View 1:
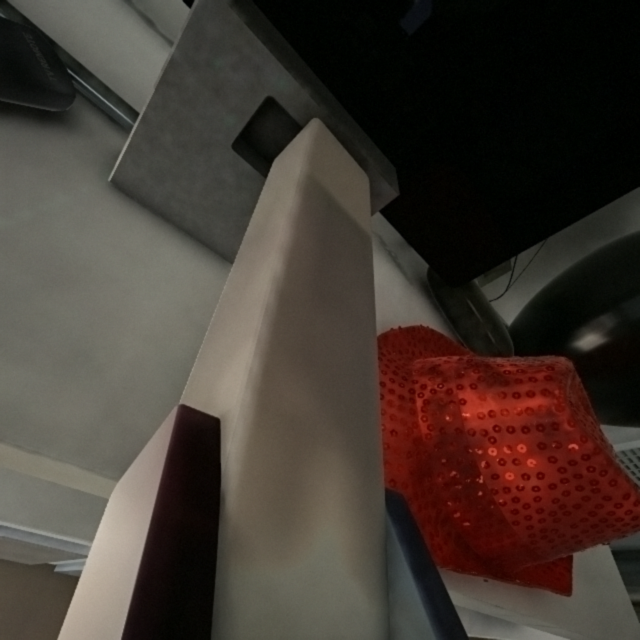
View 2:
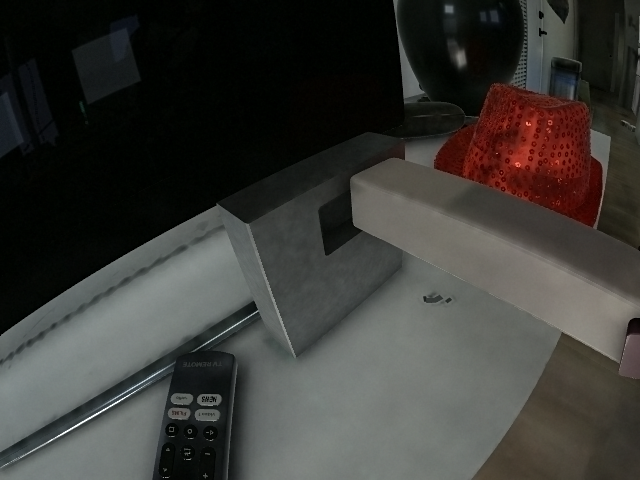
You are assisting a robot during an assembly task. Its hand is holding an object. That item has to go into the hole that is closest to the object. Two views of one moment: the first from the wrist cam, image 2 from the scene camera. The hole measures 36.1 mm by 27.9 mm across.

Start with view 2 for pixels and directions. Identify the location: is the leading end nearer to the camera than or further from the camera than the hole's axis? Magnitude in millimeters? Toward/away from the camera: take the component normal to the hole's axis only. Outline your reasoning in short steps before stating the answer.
View 2: leading end at (372, 189), hole at (348, 216)
View 1: leading end at (322, 168), hole at (282, 154)
Let g be the gap along the axis, d the offset away from view 2's camera, and s the offset downward in view 2
s ≈ -16.5 mm
In view 2 it looks 5.0 mm out along the axis: 0.8 g + 0.6 d + 0.04 s = 5.0
In view 1 it looks 17.4 mm across the axis (right is positive): 0.5 d - 0.86 s = 17.4
Solving: g = 2.3 mm, d = 6.4 mm
Final answer: 6.4 mm further
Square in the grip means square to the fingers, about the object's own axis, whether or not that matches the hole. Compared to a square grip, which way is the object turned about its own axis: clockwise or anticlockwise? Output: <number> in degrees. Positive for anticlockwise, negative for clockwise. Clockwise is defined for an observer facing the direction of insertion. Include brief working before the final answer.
Across its leading end, its midline runs from (371, 165) to (372, 211)
Square in the fingers, that would run from (369, 166) to (374, 210)
So it's rolled about 6° clockwise
Final answer: -6
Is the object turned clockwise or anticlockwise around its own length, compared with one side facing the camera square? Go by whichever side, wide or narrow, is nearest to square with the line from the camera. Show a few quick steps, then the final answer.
Across its leading end, its midline runs from (371, 165) to (372, 211)
Square to the camera, that would run from (380, 165) to (363, 213)
So it's rolled about 34° anticlockwise
Final answer: Anticlockwise
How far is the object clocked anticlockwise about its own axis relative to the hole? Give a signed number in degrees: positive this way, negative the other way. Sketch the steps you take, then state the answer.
Across its leading end, its midline runs from (371, 165) to (372, 211)
Matched to the hole, that would run from (370, 165) to (373, 211)
So it's rolled about 2° clockwise
Final answer: -2
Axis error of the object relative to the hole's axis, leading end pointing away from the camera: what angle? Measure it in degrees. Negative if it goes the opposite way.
1
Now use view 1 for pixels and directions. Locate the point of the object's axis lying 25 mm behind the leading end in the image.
(317, 196)
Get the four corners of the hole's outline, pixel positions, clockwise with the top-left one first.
(268, 92), (335, 162), (293, 203), (229, 147)
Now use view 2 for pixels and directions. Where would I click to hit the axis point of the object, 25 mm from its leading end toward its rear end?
(414, 205)
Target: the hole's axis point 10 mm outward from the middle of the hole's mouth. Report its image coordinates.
(364, 223)
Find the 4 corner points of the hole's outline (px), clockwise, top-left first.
(317, 208), (371, 176), (373, 223), (325, 257)
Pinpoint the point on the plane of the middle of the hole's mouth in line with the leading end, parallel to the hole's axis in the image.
(368, 188)
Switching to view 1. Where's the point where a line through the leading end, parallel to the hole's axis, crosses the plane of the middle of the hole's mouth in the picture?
(322, 166)
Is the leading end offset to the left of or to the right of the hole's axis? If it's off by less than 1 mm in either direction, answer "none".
Right
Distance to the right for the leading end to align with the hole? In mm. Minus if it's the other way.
-17.6
